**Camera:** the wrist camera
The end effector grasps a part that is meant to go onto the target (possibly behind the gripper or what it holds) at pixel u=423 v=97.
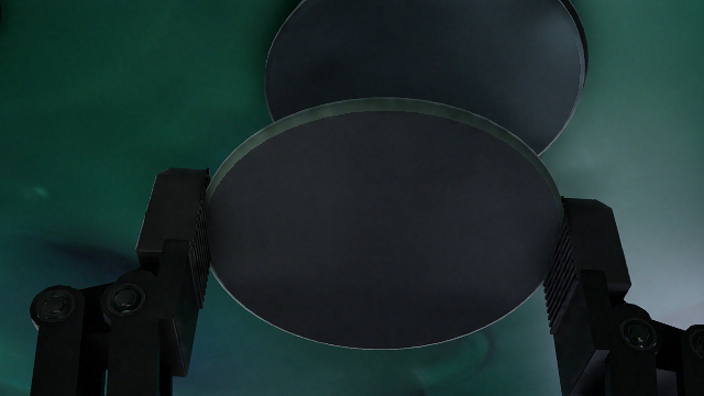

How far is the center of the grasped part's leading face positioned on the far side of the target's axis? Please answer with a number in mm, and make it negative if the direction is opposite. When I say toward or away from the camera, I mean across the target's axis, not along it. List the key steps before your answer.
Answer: Leading end at [380, 237], target at [423, 97]
Gap along the axis ≈ 32.0 mm
Pushed straight on, it lands at [377, 111]
Its miss has a component of 10.3 px away from the camera
Scale that way ≈ 3.61 px/mm
Offset = 10.3 / 3.61 = 2.9 mm
Answer: 2.9
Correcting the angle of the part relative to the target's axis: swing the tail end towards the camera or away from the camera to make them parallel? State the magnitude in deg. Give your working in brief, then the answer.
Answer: If it were straight, the part would be seen about 53° from end-on
It's seen about 48° from end-on
Its tail end leans 53 - 48 = 5° towards the camera, so its leading end points away from the camera
Answer: 5 degrees away
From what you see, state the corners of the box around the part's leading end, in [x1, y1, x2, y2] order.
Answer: [202, 95, 562, 341]
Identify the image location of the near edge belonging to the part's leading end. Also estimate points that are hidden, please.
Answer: [368, 95]
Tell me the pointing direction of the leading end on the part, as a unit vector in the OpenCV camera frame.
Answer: [0.01, -0.71, 0.71]
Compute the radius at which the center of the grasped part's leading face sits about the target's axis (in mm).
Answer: 9.9
